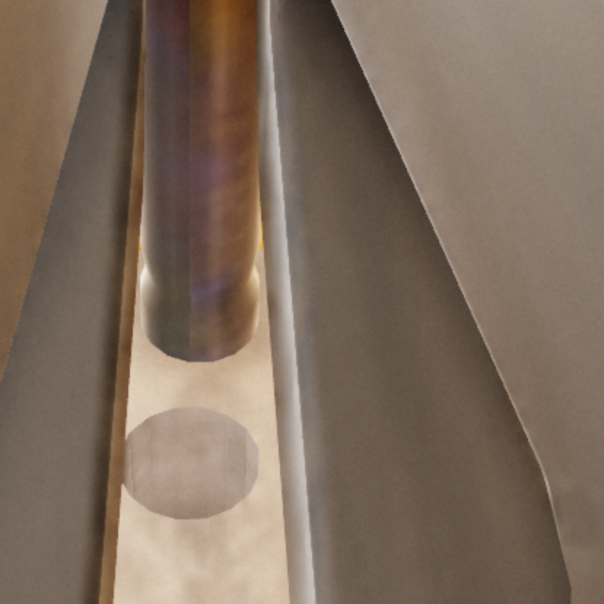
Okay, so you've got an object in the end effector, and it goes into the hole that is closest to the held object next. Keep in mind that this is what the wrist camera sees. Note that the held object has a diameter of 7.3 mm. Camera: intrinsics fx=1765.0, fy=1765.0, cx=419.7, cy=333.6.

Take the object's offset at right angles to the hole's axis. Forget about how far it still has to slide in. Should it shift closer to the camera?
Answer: Yes
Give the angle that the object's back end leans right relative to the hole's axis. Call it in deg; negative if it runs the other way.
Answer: 0
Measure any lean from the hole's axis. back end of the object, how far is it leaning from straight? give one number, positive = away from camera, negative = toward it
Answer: -3°
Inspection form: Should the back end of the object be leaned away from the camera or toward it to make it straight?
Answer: The back end should be leaned 3° away from the camera.
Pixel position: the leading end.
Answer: [199, 323]
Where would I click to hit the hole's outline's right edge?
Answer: [261, 460]
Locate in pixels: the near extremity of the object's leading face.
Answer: [200, 370]
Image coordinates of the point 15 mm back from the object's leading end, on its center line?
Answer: [200, 157]
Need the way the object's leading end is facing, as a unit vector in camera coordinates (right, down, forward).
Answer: [-0.10, 0.62, 0.78]
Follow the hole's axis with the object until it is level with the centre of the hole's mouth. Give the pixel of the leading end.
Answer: [199, 377]
